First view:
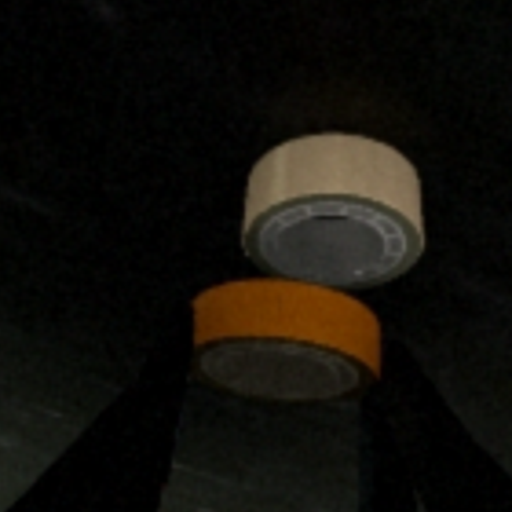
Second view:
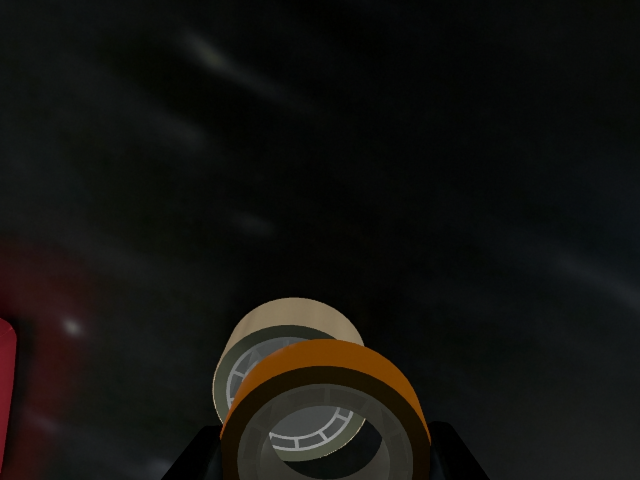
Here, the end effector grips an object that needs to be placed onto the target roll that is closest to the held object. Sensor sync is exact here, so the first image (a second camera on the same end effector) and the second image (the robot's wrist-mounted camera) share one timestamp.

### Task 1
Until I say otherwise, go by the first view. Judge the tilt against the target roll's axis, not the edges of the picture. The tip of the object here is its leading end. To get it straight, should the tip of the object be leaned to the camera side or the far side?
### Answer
Lean it 5° to the far side.
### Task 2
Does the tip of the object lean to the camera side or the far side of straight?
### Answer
It leans to the camera side, by 5°.
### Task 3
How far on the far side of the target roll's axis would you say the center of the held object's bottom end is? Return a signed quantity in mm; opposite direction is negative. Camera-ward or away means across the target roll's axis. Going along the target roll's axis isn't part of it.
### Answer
2.7
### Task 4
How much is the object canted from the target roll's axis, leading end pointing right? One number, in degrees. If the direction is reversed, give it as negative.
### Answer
1
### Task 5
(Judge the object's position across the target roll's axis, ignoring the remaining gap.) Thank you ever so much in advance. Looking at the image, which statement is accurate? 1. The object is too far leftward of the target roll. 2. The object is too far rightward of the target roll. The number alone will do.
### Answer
1
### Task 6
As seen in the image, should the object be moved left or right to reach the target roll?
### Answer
Right
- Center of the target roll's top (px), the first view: (330, 246)
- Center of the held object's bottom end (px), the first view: (282, 321)
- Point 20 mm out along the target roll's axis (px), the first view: (329, 320)
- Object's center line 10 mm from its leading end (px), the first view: (278, 363)
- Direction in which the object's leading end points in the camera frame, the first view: [0.14, -0.85, 0.51]
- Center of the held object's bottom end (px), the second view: (325, 428)
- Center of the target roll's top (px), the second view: (291, 396)
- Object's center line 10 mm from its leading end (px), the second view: (325, 457)
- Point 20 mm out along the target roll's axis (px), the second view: (283, 448)
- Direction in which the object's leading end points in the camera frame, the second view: [0.03, -0.19, 0.98]
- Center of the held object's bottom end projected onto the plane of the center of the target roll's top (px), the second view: (327, 379)
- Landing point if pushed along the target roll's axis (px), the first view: (286, 250)
